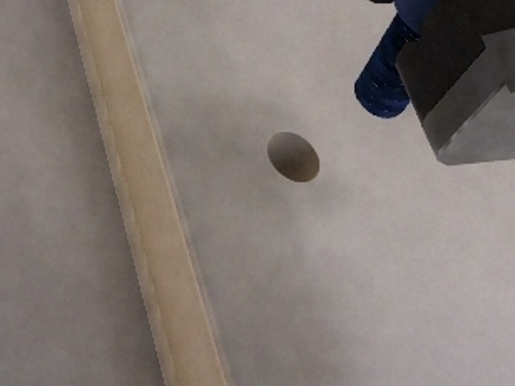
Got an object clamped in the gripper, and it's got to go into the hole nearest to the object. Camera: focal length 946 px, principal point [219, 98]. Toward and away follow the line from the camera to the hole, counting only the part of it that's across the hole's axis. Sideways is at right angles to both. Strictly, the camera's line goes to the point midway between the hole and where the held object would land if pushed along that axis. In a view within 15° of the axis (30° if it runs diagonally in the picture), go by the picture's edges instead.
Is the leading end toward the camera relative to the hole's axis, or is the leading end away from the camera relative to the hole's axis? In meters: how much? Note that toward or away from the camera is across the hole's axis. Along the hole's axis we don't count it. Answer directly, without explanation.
Away, 0.0063 m
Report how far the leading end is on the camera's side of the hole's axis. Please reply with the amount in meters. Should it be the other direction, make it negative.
-0.0063
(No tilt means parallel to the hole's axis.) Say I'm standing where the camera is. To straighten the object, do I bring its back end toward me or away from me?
Away
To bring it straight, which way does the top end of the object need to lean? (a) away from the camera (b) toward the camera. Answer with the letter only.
a
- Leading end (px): [378, 97]
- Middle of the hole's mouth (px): [294, 156]
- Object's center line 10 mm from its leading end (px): [406, 56]
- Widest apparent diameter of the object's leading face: 56 px
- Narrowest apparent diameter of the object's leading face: 41 px
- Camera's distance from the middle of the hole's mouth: 14.8 cm
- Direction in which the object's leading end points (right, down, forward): [-0.26, 0.56, 0.79]
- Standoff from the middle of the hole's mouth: 0.0149 m
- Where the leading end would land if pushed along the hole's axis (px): [329, 150]
